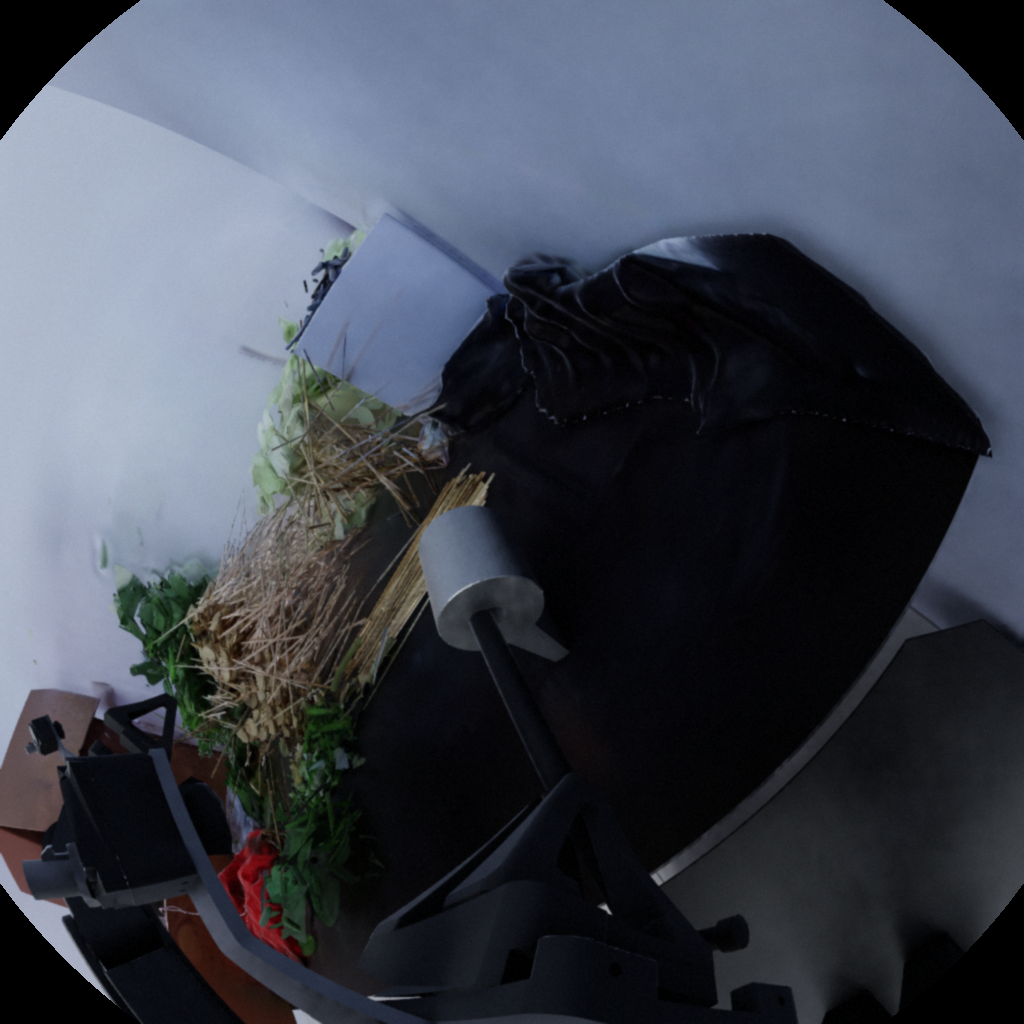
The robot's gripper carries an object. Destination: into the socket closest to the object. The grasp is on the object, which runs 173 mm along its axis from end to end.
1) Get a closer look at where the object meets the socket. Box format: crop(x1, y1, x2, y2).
crop(400, 550, 570, 720)
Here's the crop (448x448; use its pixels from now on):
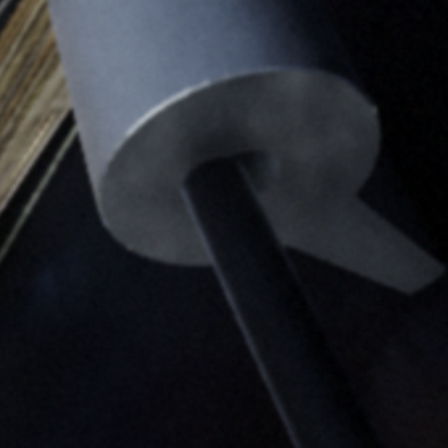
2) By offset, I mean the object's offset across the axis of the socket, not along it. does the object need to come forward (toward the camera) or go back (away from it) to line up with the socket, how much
back, 8.9 mm
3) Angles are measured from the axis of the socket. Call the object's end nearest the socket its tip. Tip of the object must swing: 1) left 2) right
2
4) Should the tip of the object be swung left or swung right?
It should be swung right.
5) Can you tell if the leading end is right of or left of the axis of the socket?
left
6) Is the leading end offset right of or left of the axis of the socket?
left
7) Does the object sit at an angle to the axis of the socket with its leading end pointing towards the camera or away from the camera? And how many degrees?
away, 3 deg
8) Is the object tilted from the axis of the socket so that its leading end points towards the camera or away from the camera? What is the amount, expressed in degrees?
away, 3 deg
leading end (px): (213, 182)
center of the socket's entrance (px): (243, 176)
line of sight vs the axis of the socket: 52 deg
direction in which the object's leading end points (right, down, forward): [-0.36, -0.52, 0.77]
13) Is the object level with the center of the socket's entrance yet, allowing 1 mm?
no
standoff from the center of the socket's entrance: 5.7 mm
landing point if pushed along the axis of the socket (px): (205, 159)
